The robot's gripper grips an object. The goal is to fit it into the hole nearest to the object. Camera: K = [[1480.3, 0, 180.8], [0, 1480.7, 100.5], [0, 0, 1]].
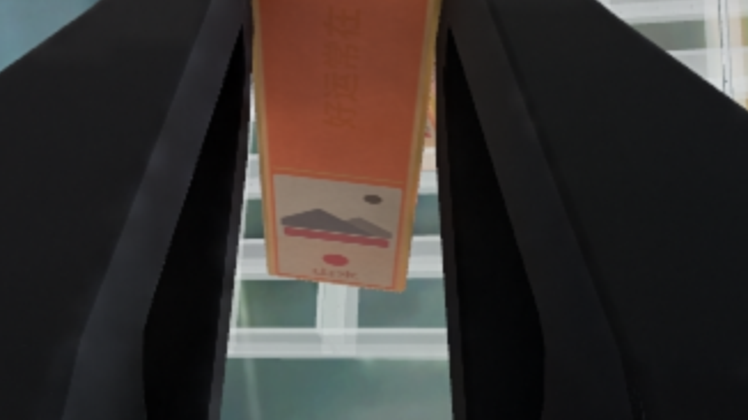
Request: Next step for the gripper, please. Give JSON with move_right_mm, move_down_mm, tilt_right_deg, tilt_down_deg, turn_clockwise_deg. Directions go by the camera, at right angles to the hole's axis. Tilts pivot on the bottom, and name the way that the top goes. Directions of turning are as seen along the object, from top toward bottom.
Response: {"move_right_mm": 0.5, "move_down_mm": -4.1, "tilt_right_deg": -14, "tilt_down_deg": 4, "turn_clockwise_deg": -4}
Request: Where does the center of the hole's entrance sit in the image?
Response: (385,283)
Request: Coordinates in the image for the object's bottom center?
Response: (340,245)
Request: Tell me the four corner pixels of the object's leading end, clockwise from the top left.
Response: (278,197), (413,214), (404,295), (266,277)
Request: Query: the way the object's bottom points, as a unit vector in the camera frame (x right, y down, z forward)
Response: [0.08, 0.50, 0.86]
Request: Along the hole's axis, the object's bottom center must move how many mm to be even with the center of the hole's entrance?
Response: 28.7 mm
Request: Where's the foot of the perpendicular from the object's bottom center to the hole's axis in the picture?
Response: (342,215)
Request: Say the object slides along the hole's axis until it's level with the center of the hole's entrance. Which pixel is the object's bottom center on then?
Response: (384,311)
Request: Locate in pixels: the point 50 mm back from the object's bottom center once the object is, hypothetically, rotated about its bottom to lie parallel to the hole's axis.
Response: (228,78)
